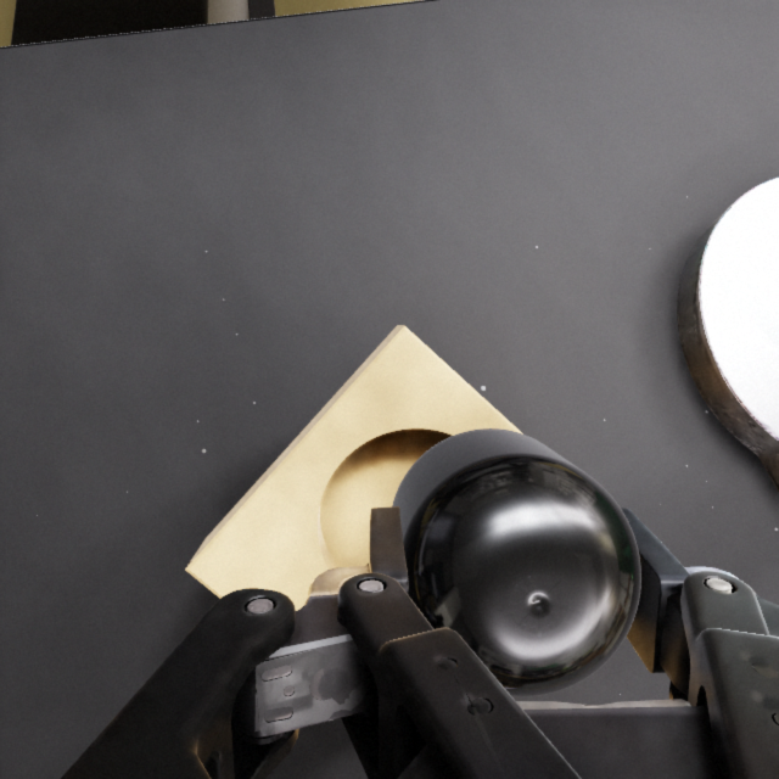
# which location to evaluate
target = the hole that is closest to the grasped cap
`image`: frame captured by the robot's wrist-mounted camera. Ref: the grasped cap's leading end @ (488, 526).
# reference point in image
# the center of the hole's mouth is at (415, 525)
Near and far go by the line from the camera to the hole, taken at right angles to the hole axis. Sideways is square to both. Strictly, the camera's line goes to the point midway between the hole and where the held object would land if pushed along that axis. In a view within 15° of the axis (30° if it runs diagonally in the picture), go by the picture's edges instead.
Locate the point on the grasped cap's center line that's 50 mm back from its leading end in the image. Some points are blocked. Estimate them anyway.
(535, 599)
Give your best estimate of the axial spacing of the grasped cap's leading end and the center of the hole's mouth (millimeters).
11 mm
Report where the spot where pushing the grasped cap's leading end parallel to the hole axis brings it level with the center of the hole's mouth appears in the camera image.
(480, 515)
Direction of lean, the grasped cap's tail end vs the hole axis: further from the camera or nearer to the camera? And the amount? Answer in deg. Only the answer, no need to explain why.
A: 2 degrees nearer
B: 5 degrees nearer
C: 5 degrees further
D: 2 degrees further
A
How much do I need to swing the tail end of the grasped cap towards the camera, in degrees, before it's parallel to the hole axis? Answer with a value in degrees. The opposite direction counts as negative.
-2
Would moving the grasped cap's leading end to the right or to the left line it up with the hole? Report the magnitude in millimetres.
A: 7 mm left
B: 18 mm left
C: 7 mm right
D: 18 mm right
B
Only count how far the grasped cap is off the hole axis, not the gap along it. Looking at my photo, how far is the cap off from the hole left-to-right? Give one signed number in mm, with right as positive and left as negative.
+18 mm
